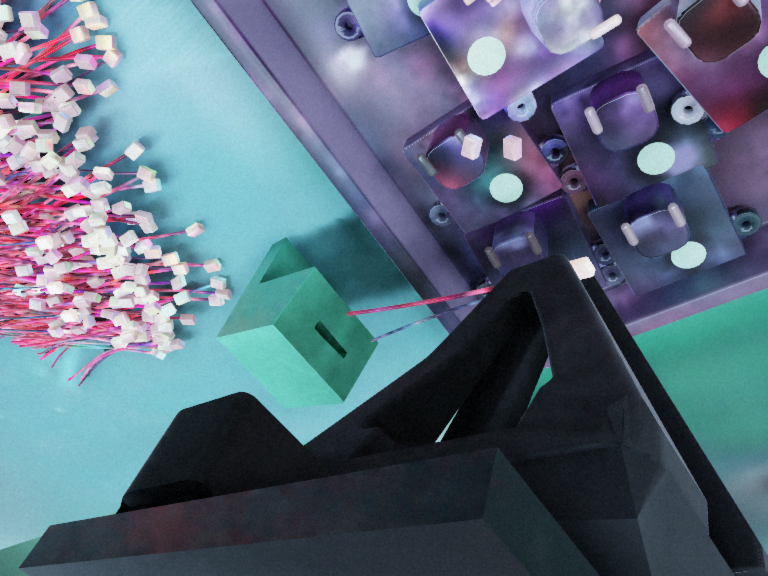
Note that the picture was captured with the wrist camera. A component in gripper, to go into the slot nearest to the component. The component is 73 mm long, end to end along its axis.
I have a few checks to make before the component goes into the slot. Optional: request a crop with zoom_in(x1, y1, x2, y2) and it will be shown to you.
zoom_in(280, 220, 510, 450)
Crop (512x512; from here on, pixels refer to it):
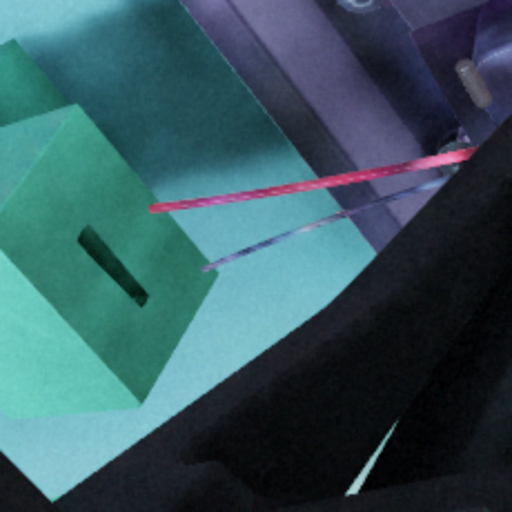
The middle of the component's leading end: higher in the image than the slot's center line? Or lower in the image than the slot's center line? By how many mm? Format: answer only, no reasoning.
Higher, 2.2 mm
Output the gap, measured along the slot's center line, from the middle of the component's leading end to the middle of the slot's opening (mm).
15.7 mm
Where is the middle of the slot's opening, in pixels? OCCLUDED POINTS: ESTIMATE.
[113, 267]
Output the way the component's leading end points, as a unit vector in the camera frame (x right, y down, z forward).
[-0.73, 0.22, 0.65]
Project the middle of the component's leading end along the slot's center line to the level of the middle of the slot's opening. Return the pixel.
[99, 254]
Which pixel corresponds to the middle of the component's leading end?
[176, 239]
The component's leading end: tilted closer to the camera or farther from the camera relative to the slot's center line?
Closer
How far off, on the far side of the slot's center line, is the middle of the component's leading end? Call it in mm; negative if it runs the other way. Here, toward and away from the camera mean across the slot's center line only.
-2.2
